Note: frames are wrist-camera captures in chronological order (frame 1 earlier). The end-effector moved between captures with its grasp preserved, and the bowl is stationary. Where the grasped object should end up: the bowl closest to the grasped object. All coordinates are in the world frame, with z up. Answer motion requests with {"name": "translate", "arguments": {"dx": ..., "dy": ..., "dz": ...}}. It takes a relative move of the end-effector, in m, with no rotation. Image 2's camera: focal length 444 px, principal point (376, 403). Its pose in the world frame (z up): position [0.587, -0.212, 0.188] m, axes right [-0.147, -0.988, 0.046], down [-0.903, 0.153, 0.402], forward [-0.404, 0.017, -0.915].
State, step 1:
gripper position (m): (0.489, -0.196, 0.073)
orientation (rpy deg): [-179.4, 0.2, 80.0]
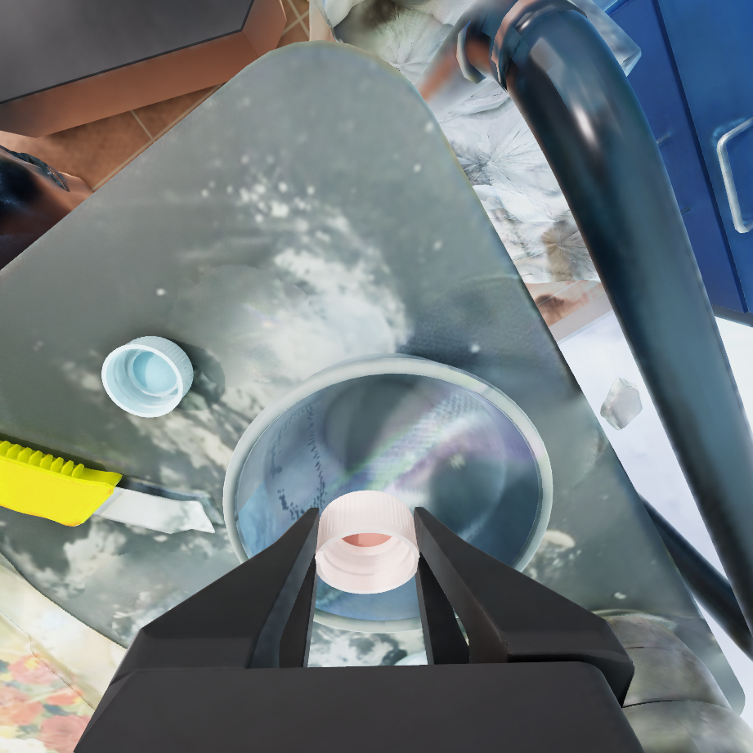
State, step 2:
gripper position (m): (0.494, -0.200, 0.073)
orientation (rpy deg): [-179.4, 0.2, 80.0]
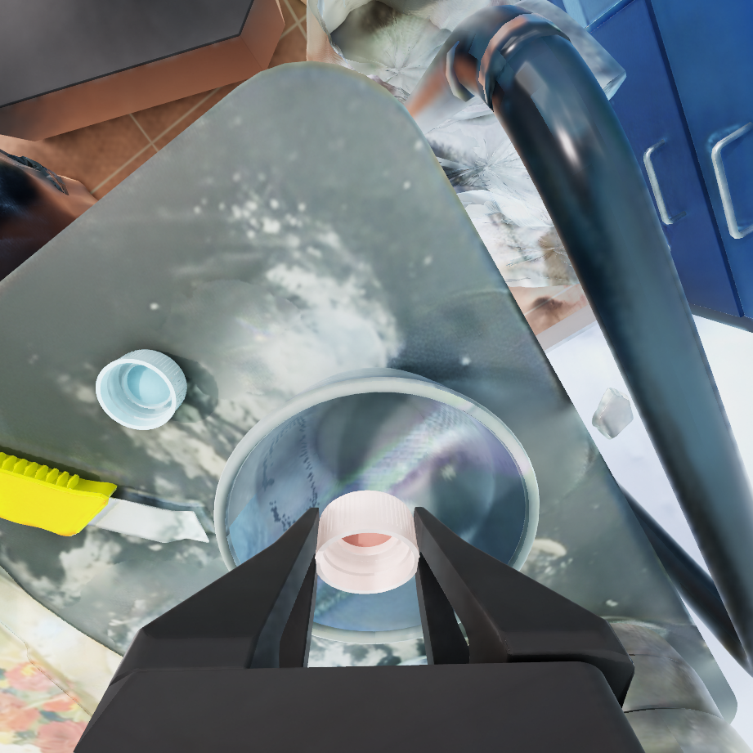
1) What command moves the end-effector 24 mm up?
{"name": "translate", "arguments": {"dx": 0.000, "dy": 0.000, "dz": 0.024}}
